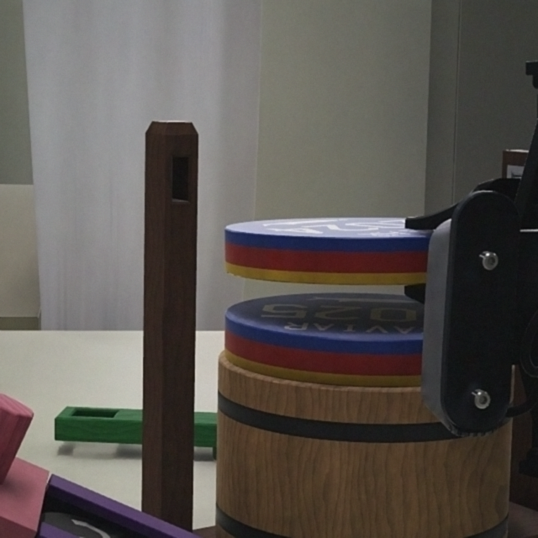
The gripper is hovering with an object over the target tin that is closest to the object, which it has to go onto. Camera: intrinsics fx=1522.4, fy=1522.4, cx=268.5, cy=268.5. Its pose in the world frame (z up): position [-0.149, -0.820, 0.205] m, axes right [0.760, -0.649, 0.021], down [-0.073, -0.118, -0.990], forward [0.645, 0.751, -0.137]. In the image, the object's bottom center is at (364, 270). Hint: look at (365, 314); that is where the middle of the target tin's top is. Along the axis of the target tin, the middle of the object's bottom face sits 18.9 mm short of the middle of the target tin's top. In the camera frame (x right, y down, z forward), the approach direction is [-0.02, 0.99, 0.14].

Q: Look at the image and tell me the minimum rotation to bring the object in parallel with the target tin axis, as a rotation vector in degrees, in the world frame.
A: [3, 0, 0]
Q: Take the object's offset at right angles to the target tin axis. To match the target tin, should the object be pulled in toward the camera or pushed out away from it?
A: Pulled in
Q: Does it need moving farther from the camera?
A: No.
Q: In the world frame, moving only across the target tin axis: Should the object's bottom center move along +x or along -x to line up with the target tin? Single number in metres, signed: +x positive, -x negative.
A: -0.0057
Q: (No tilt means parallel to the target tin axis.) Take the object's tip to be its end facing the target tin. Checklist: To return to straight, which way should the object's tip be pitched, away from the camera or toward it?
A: The tip should be pitched 2° away from the camera.
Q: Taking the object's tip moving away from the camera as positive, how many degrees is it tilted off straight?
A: -2°
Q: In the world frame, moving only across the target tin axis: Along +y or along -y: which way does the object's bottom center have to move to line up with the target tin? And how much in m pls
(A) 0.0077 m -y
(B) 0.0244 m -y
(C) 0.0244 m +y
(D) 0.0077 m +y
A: A
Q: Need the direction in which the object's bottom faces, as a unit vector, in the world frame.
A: [-0.01, -0.05, -1.00]
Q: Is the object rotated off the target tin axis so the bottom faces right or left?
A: right
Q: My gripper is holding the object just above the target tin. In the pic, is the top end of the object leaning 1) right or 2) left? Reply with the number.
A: 2
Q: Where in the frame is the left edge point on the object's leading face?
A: (225, 269)
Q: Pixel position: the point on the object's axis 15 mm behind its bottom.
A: (364, 237)
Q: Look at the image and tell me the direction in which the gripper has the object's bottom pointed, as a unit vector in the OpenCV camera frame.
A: [0.00, 1.00, 0.10]
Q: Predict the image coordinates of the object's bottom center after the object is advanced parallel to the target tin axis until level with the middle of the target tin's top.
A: (363, 310)
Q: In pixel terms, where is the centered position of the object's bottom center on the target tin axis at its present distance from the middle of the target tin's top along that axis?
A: (367, 273)
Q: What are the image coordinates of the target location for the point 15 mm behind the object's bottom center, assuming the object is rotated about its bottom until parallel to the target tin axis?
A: (365, 237)
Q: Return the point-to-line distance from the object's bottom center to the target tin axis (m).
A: 0.0096
